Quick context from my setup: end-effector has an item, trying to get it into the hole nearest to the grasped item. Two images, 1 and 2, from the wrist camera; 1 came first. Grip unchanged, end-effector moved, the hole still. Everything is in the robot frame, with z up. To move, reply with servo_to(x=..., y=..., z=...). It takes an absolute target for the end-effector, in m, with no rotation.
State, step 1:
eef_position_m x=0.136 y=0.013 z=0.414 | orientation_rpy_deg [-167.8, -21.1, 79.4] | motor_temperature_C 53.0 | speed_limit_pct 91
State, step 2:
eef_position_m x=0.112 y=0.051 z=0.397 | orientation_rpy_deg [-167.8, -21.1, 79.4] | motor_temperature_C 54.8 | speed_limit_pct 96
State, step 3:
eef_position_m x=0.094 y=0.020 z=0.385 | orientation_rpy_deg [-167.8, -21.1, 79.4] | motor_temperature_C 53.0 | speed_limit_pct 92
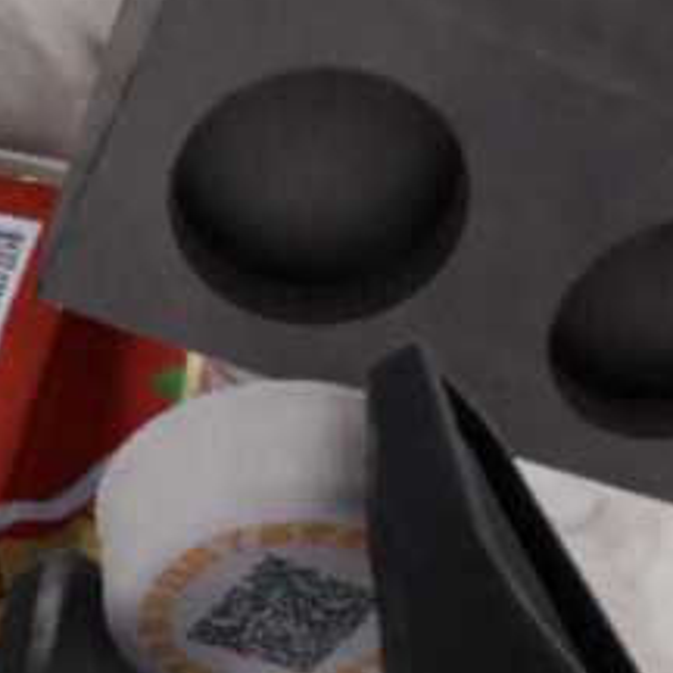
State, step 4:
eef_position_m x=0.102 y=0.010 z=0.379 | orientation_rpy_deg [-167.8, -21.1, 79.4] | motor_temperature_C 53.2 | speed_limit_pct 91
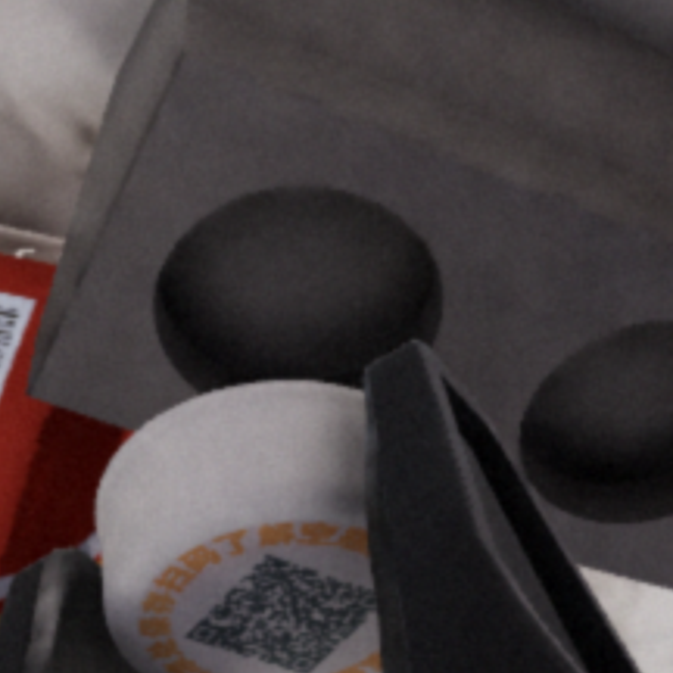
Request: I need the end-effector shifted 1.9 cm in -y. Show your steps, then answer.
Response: Now at x=0.102 y=0.010 z=0.379
Move by x=0.000 y=-0.019 z=0.000
x: 0.102 + 0.000 = 0.102
y: 0.010 - 0.019 = -0.009
z: 0.379 + 0.000 = 0.379
Final answer: servo_to(x=0.102, y=-0.009, z=0.379)
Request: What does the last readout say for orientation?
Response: [-167.8, -21.1, 79.4]
